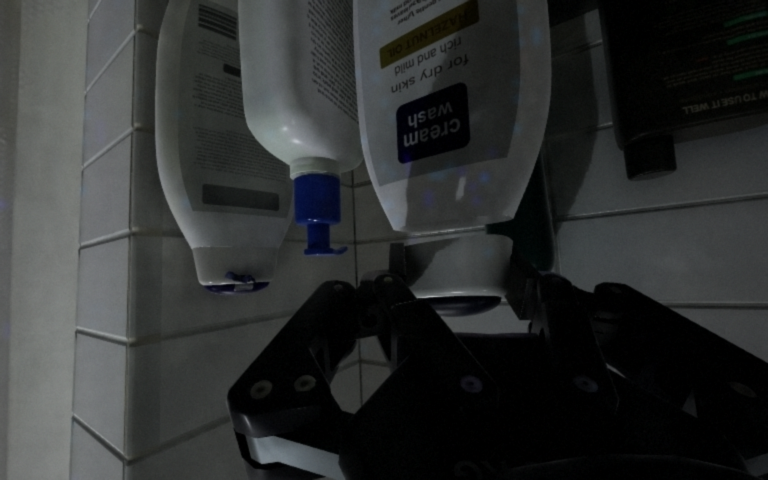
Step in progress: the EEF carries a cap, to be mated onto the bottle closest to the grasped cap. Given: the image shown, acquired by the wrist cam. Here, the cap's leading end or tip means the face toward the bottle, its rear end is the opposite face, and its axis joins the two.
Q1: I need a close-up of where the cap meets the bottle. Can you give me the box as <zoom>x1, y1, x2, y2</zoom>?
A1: <zoom>340, 200, 570, 430</zoom>
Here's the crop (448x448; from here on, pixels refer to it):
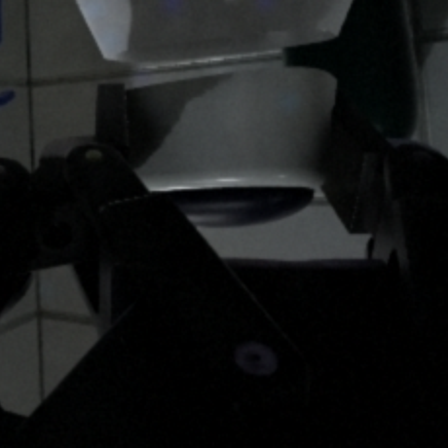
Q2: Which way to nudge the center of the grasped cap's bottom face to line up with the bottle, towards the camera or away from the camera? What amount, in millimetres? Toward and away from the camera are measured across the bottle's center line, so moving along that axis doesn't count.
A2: Unclear from this view: somewhere between 9.0 mm towards and 8.0 mm away. A closer look or another angle would help.
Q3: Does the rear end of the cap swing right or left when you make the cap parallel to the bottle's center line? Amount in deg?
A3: 1.0° right
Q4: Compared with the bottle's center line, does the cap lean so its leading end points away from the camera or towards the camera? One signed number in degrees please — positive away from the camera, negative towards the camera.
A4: 10.1
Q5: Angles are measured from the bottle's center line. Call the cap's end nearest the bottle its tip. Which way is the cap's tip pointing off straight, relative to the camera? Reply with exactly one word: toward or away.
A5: away
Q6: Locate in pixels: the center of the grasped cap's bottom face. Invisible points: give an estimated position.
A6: (214, 91)
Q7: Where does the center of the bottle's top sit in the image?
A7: (213, 48)
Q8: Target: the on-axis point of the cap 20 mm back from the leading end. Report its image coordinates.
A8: (218, 168)
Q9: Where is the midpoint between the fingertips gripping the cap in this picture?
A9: (210, 114)
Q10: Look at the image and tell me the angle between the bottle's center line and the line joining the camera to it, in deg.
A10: 82.7
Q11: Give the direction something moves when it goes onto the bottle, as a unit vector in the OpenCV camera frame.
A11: [-0.05, -0.99, 0.09]
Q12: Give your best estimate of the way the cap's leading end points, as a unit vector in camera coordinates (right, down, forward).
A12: [0.01, -0.97, 0.26]
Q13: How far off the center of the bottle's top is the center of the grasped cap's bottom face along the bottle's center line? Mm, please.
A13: 11.2 mm
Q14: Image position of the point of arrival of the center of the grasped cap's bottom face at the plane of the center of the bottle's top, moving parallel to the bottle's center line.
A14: (212, 49)
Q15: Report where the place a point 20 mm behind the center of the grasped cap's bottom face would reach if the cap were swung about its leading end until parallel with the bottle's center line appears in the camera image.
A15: (220, 168)
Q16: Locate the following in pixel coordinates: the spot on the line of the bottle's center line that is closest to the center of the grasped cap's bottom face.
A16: (216, 91)
